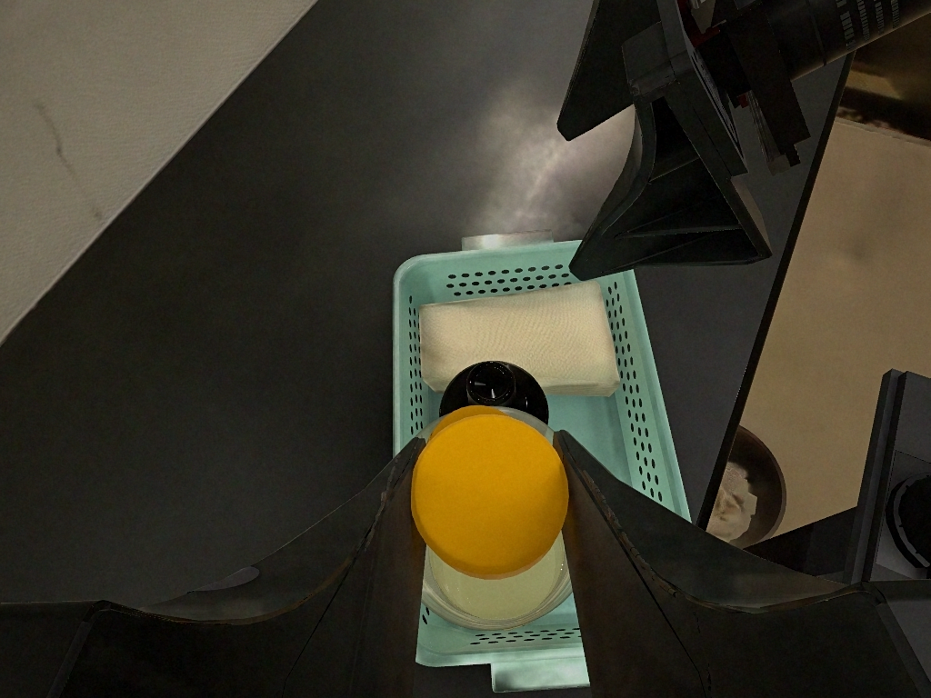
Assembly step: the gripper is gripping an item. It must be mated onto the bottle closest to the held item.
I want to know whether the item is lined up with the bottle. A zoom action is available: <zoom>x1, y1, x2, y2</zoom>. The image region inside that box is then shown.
<zoom>320, 338, 680, 698</zoom>
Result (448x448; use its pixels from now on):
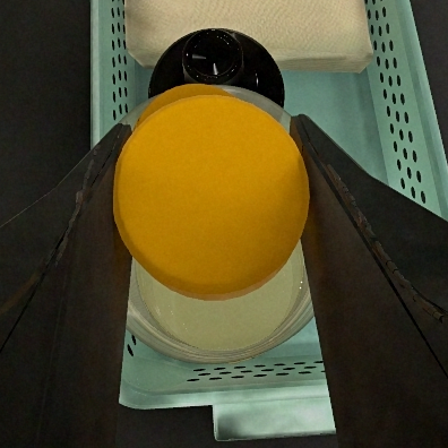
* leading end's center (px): [212, 204]
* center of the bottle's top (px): [194, 141]
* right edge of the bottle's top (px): [258, 140]
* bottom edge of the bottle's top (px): [195, 205]
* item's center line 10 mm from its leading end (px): [210, 193]
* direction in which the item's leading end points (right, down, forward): [0.07, 0.44, 0.90]
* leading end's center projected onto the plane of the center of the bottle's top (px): [215, 222]
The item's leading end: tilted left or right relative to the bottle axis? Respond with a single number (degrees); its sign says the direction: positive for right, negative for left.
0
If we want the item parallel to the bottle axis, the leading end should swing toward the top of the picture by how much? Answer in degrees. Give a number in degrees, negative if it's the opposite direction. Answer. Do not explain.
-1
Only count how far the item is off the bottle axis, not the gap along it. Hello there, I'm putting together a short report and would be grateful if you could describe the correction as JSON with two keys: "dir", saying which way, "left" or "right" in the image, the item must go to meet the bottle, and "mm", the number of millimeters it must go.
{"dir": "left", "mm": 4.1}
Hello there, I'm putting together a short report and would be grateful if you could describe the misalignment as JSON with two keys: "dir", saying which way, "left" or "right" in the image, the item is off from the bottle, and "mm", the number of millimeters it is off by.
{"dir": "right", "mm": 4.1}
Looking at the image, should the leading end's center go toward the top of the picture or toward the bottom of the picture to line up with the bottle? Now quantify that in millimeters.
17.1 mm up
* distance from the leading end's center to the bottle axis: 17.6 mm
